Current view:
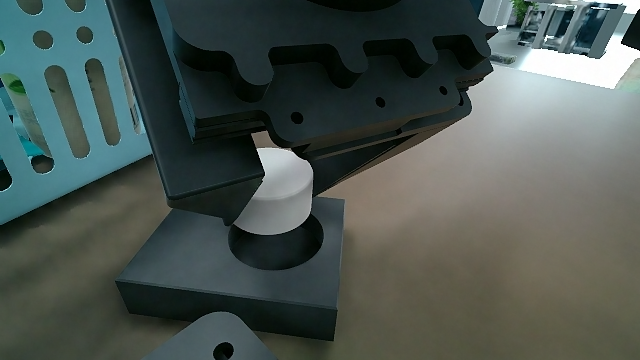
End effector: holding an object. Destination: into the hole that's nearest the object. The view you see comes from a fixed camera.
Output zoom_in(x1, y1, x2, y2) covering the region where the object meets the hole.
zoom_in(180, 140, 360, 320)
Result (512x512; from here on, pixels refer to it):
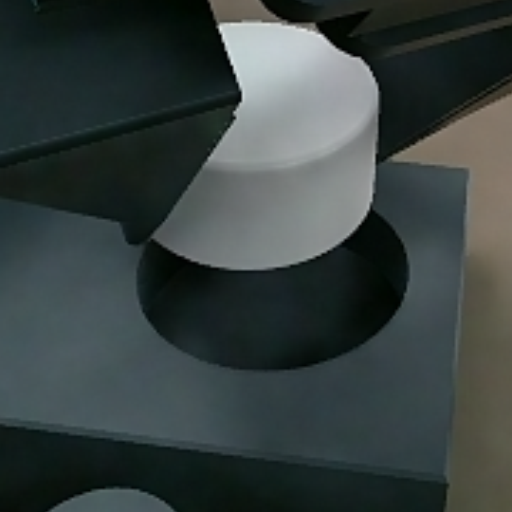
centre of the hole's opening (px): (274, 265)
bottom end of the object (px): (254, 183)
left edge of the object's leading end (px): (131, 187)
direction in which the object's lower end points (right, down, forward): [-0.08, 0.80, 0.60]
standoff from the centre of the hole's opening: 0.53 cm
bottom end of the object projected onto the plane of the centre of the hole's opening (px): (255, 208)
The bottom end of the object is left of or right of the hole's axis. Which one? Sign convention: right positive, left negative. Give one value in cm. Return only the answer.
-0.28
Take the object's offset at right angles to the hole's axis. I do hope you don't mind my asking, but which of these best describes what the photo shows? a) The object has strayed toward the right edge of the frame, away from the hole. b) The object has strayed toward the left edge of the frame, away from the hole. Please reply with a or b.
b
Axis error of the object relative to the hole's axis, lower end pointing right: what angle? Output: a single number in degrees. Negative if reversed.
-1.4
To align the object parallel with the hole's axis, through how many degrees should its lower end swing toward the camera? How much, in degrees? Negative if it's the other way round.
3.7
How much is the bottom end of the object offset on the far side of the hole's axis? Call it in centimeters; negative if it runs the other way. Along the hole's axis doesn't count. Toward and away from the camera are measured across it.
1.42
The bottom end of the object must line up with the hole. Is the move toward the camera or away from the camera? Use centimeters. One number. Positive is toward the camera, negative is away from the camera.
1.42
